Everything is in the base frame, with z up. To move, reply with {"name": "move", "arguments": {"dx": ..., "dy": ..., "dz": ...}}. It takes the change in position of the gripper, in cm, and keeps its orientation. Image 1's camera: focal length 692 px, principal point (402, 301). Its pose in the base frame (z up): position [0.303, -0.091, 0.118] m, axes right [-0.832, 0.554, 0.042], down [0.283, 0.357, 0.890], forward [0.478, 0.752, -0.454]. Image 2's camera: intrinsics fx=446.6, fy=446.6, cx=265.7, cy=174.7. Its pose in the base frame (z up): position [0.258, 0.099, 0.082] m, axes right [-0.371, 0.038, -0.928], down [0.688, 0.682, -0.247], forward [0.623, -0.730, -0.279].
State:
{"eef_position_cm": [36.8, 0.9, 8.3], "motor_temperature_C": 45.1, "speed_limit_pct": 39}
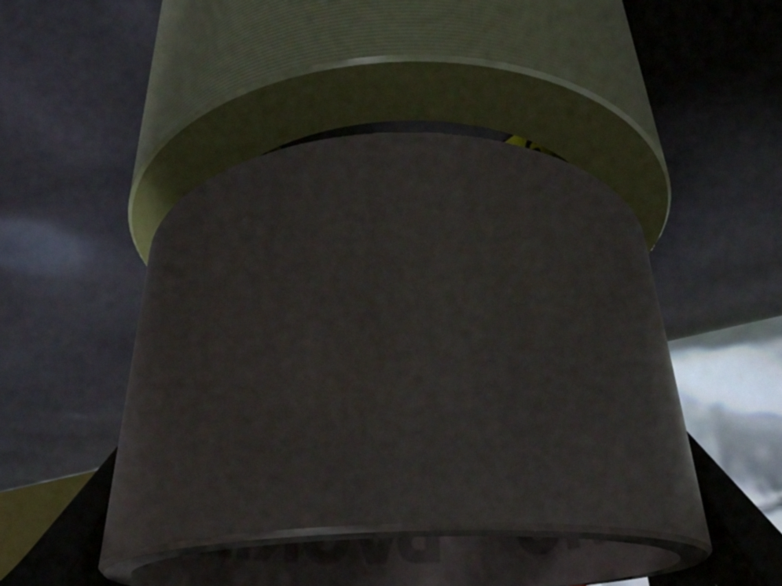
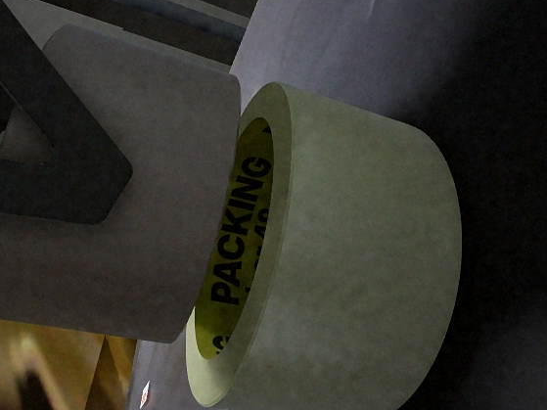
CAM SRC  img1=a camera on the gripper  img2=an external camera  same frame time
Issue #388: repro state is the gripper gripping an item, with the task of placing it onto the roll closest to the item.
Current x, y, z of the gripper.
[36.8, 0.9, 8.3]
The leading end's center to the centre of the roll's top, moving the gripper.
{"name": "move", "arguments": {"dx": 0.3, "dy": 0.6, "dz": -1.1}}
